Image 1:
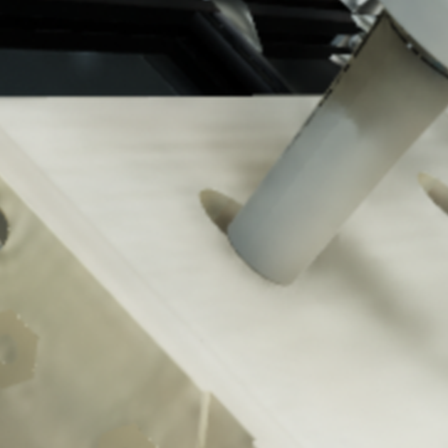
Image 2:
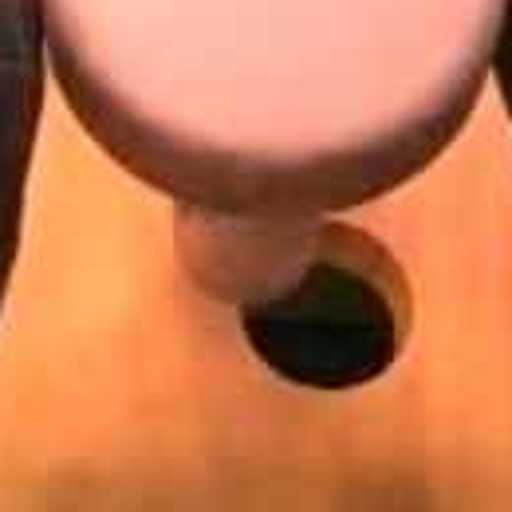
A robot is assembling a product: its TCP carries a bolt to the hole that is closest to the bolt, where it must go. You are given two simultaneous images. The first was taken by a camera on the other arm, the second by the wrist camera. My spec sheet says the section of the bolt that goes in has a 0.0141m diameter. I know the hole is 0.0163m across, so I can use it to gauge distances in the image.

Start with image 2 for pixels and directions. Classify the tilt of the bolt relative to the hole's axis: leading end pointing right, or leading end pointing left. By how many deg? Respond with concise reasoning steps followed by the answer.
Leading end at (244, 236)
30 mm back along its center line: (258, 100)
If it were straight, that would be at (262, 105)
The difference has a component of 4.6 px left
At about 12.2 px/mm, that's 4.6 / 12.2 = 0.4 mm
Its upper end leans asin(0.4 / 30) = 1° that way, so its leading end points right
Answer: Right, 1°
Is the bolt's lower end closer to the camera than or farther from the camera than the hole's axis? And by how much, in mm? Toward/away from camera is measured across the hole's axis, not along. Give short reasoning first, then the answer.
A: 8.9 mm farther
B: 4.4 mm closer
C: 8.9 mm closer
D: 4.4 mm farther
Image 2: leading end at (244, 236), hole at (326, 302)
Image 1: leading end at (259, 256), hole at (239, 224)
Let g be the gap along the axis, d the offset away from image 2's camera, and s the offset to the right in image 2
s ≈ -8.7 mm
In image 2 it looks 3.8 mm out along the axis: 0.34 g + 0.94 d + 0.07 s = 3.8
In image 1 it looks -1.8 mm out along the axis: 0.94 g - 0.29 d + 0.16 s = -1.8
Solving: g = 0.9 mm, d = 4.4 mm
Answer: D
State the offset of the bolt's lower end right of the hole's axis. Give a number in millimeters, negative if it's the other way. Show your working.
Leading end at (244, 236), hole at (326, 302)
Gap along the axis ≈ 0.9 mm
Pushed straight in, it lands at (244, 240)
Its miss has a component of 92.8 px left
Scale that way ≈ 10.62 px/mm
Offset = 92.8 / 10.62 = 8.7 mm
Answer: -8.7
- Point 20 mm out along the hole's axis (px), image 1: (313, 128)
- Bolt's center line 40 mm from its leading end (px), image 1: (416, 58)
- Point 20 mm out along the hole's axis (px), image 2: (346, 224)
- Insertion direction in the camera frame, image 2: [-0.02, 0.54, 0.84]
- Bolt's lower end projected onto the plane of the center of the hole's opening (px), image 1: (256, 260)
